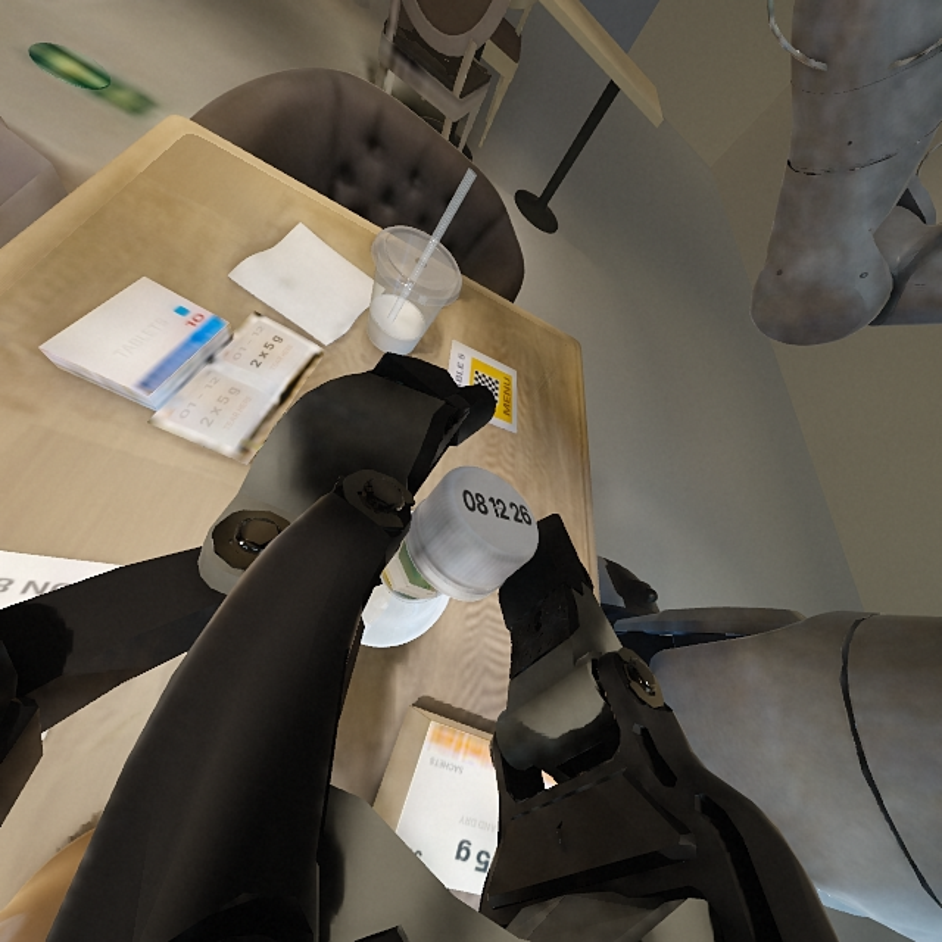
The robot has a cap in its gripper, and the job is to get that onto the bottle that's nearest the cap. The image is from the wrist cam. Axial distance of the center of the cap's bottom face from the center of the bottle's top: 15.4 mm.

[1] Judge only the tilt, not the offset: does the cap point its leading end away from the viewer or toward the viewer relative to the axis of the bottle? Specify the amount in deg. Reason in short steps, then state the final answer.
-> Leading end at [453, 549]
20 mm back along its center line: [493, 509]
If it were straight, that would be at [488, 536]
The difference has a component of 17.7 px away from the viewer
At about 3.34 px/mm, that's 17.7 / 3.34 = 5.3 mm
Its back end leans asin(5.3 / 20) = 15° that way, so its leading end points toward the viewer
Final answer: Toward, 15°
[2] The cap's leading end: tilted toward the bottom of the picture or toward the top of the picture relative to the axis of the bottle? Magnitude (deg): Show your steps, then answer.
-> Leading end at [453, 549]
20 mm back along its center line: [493, 509]
If it were straight, that would be at [488, 536]
The difference has a component of 24.1 px toward the top of the picture
At about 4.07 px/mm, that's 24.1 / 4.07 = 5.9 mm
Its back end leans asin(5.9 / 20) = 17° that way, so its leading end points toward the bottom of the picture
Final answer: Down, 17°
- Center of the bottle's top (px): [433, 554]
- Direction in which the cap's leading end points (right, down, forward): [-0.53, 0.65, 0.55]
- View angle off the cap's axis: 45°
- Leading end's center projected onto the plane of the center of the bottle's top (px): [434, 556]
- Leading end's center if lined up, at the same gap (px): [453, 546]
